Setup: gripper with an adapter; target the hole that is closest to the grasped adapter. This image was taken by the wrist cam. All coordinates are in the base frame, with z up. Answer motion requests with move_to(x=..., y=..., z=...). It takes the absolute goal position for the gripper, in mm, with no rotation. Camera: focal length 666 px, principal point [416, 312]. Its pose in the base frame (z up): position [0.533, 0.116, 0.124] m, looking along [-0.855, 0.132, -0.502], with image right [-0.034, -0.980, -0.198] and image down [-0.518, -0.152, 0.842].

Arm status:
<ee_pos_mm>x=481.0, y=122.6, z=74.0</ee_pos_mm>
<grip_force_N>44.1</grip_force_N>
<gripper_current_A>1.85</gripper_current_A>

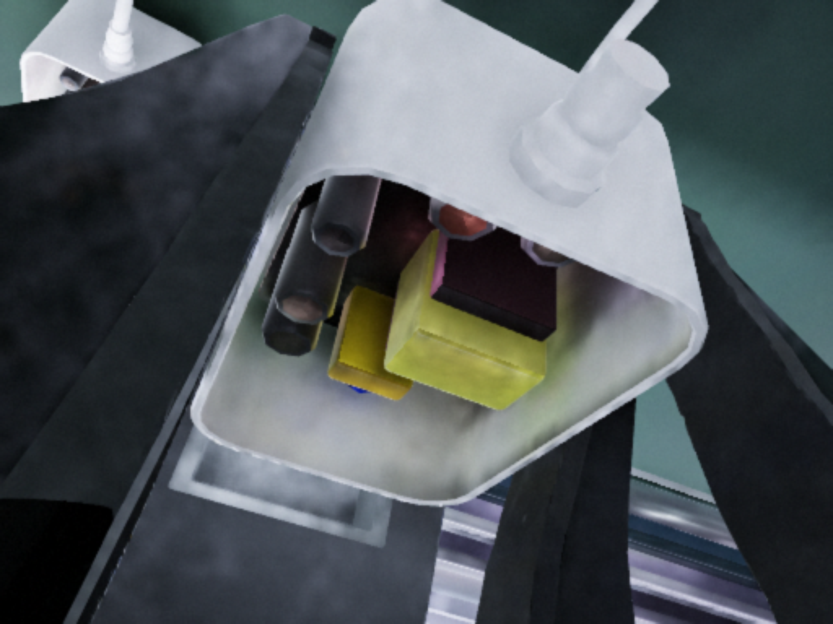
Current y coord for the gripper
122.6
